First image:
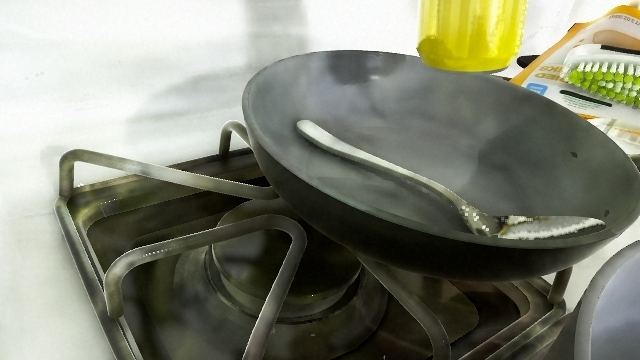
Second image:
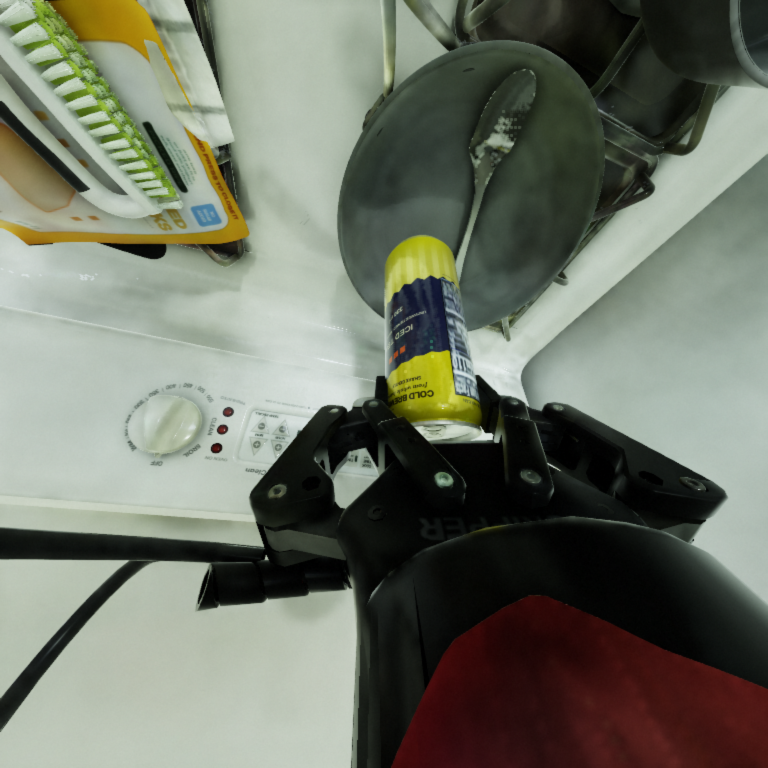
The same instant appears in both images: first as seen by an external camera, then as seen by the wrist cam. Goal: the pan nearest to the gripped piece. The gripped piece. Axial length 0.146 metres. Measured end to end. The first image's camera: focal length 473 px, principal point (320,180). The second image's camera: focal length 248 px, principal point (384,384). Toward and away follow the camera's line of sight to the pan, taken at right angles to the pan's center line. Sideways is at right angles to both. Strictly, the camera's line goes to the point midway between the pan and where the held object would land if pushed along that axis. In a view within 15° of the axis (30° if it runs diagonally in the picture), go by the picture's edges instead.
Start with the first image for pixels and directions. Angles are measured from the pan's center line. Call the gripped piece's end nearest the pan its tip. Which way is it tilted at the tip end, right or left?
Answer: right

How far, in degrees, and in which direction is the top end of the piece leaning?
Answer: 11.4° to the left

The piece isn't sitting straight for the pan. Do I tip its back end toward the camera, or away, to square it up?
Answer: Toward

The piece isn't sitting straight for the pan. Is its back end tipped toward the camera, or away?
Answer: Away

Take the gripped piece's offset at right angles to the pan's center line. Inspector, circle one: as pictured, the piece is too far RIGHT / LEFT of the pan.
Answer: Right

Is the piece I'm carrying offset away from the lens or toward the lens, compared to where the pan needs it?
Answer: It's offset away from the lens.

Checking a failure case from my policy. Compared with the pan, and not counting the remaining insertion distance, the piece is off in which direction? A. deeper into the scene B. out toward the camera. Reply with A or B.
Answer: A

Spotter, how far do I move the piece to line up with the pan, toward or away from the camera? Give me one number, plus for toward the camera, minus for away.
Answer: +33.6 mm
